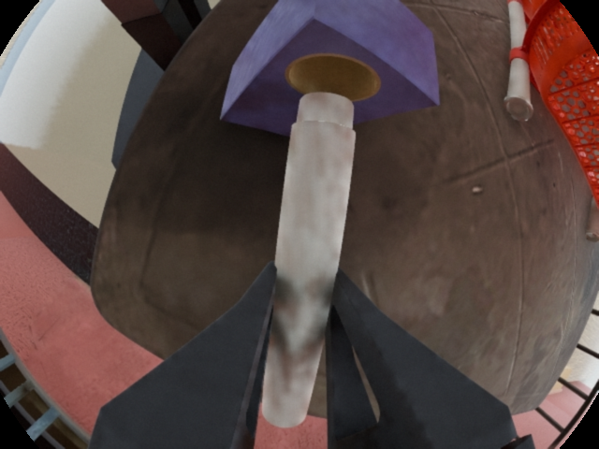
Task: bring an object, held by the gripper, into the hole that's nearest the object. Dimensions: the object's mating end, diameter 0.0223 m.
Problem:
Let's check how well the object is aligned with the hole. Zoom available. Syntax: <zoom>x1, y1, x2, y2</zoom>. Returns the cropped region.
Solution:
<zoom>210, 0, 530, 320</zoom>
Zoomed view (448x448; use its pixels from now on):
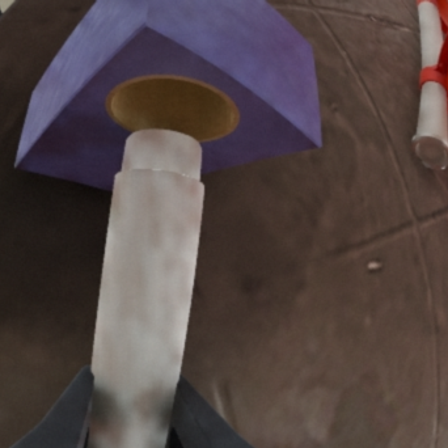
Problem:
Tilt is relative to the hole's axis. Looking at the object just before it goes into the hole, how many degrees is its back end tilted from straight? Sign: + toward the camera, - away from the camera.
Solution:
-5°
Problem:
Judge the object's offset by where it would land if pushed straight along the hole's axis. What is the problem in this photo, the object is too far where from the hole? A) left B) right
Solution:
A
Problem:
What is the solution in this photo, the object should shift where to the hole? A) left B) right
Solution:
B
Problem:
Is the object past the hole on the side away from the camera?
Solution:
Yes
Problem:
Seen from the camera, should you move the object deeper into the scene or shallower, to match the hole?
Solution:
Shallower
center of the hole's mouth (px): (172, 113)
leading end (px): (164, 142)
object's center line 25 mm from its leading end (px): (152, 238)
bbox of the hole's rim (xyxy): [111, 78, 233, 140]
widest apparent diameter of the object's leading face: 76 px
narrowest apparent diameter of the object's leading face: 26 px
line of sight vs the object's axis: 70°
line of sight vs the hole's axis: 59°
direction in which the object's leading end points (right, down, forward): [0.12, -0.98, -0.17]
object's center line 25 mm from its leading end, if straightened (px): (152, 237)
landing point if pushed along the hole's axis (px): (165, 130)
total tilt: 5°
